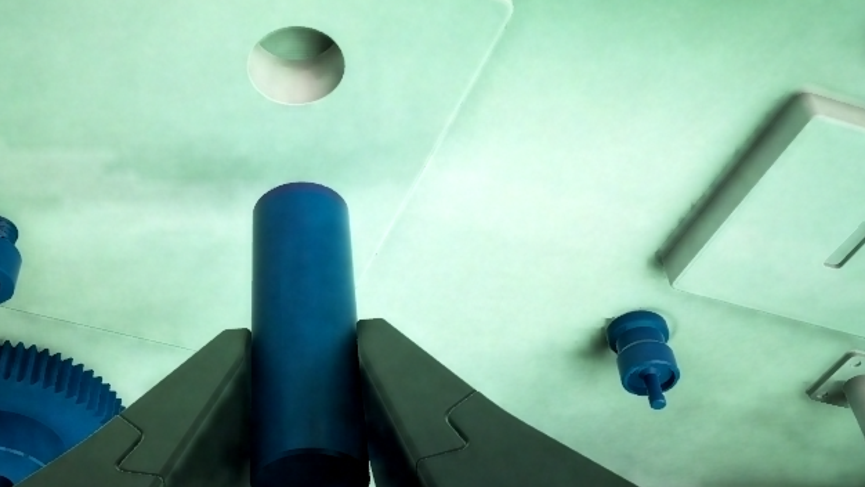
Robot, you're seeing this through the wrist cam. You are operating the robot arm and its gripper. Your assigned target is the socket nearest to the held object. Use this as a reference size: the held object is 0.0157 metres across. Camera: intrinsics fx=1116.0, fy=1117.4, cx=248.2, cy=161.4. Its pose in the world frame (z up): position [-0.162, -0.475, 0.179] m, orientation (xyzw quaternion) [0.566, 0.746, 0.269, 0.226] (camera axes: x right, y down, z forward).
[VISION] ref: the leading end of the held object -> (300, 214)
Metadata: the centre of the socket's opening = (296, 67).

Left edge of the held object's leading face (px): (252, 215)
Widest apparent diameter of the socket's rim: 96 px
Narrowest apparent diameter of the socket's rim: 78 px
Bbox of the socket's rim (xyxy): [248, 26, 344, 104]
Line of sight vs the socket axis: 36.3°
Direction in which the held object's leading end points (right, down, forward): [0.01, -0.68, 0.73]

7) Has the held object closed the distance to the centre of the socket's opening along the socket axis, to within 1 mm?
No
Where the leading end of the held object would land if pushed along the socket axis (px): (300, 109)
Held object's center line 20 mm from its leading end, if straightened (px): (300, 307)

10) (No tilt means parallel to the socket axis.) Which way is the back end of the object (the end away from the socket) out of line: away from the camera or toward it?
Away from the camera

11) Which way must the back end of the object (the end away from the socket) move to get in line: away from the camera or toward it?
Toward it

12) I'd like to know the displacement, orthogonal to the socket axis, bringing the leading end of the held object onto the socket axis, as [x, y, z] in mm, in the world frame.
[-8.8, -3.4, 0.0]

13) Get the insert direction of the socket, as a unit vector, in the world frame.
[0.00, 0.00, -1.00]

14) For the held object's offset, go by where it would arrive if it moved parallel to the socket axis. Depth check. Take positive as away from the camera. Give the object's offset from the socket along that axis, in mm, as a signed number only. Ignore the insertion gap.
+9.4

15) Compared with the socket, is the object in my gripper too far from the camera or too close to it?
It's too far from the camera.

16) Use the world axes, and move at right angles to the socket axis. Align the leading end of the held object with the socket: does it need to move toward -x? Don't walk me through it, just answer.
Yes

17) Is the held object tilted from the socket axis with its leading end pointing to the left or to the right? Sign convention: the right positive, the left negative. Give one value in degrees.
-1.3
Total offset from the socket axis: 0.0095 m
